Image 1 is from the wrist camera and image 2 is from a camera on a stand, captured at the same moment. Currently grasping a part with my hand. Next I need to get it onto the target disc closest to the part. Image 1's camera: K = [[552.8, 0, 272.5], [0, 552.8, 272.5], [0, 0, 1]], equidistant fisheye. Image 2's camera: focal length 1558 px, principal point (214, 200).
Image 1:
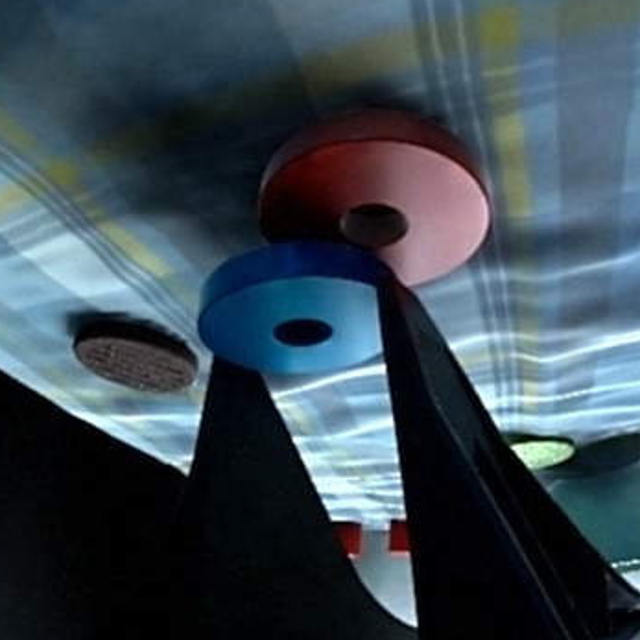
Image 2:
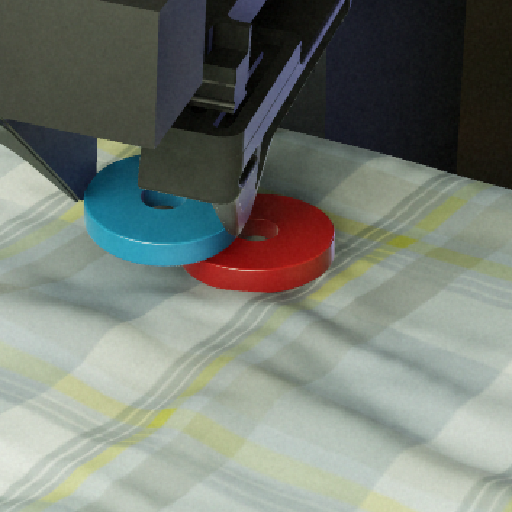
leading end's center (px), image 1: (300, 300)
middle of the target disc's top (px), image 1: (374, 226)
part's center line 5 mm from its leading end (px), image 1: (301, 320)
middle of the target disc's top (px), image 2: (256, 229)
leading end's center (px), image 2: (163, 219)
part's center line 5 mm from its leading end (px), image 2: (163, 204)
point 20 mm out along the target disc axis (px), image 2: (255, 167)
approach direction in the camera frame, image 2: [0.02, 0.88, 0.47]
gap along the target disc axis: 4.0 mm
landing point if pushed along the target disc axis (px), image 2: (163, 231)
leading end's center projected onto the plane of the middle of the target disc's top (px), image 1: (302, 285)
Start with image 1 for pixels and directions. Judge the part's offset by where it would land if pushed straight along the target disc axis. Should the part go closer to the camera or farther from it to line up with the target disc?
Closer
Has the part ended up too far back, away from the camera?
Yes
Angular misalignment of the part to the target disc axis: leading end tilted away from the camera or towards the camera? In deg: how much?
1 deg towards
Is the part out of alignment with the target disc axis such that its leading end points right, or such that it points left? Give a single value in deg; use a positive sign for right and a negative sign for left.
-8
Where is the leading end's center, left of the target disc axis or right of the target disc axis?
left
